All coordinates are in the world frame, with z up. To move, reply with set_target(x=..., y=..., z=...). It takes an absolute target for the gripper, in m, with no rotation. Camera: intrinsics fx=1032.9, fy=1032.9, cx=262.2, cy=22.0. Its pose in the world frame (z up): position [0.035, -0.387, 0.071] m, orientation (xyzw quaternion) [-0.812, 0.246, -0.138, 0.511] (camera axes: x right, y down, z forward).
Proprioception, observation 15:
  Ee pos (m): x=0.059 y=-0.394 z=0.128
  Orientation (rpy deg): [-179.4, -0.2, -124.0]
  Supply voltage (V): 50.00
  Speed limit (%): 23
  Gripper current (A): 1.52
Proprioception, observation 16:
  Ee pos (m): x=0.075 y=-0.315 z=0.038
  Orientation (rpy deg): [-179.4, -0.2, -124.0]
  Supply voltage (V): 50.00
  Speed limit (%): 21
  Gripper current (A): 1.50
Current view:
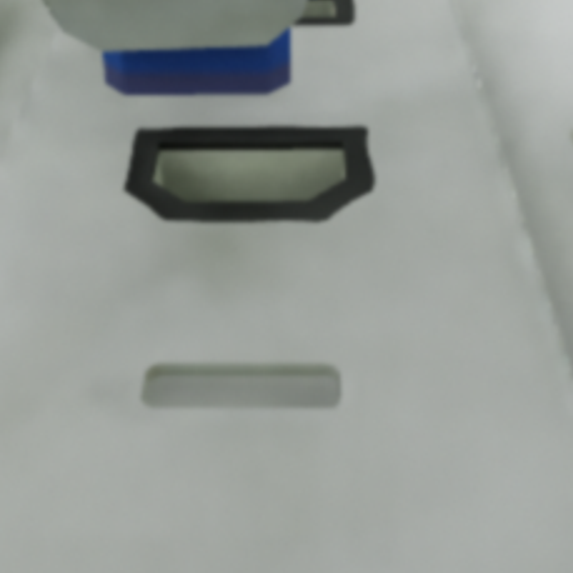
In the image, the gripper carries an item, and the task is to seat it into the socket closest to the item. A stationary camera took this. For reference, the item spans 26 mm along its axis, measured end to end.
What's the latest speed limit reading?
21%

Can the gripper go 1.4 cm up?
set_target(x=0.075, y=-0.315, z=0.052)
